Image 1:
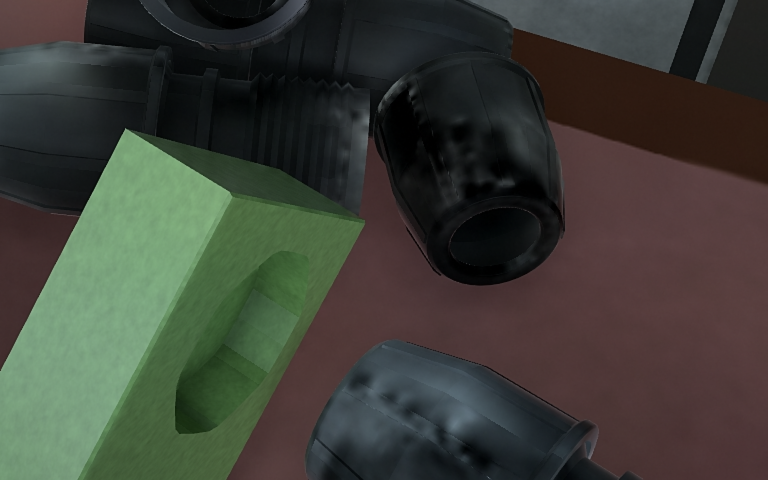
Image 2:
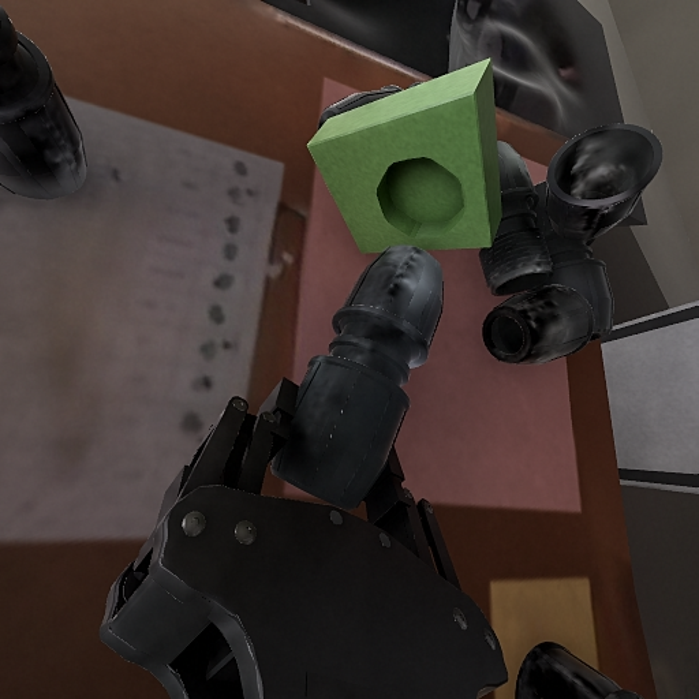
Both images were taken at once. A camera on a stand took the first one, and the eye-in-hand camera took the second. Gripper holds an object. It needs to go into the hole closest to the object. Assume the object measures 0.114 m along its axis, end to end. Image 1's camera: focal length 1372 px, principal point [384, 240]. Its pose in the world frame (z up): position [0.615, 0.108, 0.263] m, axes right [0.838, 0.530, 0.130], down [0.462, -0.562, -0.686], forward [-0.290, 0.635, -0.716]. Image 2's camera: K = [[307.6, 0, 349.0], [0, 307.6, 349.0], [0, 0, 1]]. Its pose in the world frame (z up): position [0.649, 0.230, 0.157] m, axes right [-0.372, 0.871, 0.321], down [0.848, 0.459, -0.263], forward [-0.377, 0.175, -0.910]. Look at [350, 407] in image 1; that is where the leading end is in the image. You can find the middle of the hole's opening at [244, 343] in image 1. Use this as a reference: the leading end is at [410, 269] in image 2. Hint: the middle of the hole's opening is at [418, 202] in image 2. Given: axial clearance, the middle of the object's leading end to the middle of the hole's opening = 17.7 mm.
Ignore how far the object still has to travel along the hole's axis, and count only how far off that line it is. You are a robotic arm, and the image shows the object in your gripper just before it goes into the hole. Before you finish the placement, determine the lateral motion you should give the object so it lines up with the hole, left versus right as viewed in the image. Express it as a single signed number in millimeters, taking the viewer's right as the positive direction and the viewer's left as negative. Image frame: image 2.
-10.3 mm
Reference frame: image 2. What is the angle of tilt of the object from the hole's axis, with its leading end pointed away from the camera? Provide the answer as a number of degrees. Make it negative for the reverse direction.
0.4
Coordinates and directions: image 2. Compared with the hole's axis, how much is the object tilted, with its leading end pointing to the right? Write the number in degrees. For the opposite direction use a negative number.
-0.4
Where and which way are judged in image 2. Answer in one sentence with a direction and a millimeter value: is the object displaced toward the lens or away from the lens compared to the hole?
It is displaced 23.4 mm away from the lens.
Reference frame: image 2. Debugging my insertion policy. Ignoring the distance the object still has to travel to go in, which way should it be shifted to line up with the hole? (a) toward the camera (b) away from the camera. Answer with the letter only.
a
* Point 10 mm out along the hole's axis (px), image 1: [284, 369]
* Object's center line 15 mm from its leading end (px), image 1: [409, 445]
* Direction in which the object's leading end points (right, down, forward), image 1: [-0.82, -0.48, 0.32]
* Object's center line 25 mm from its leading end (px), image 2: [393, 306]
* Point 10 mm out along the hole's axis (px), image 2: [411, 216]
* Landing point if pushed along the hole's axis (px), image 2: [421, 245]
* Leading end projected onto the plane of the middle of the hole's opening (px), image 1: [283, 363]
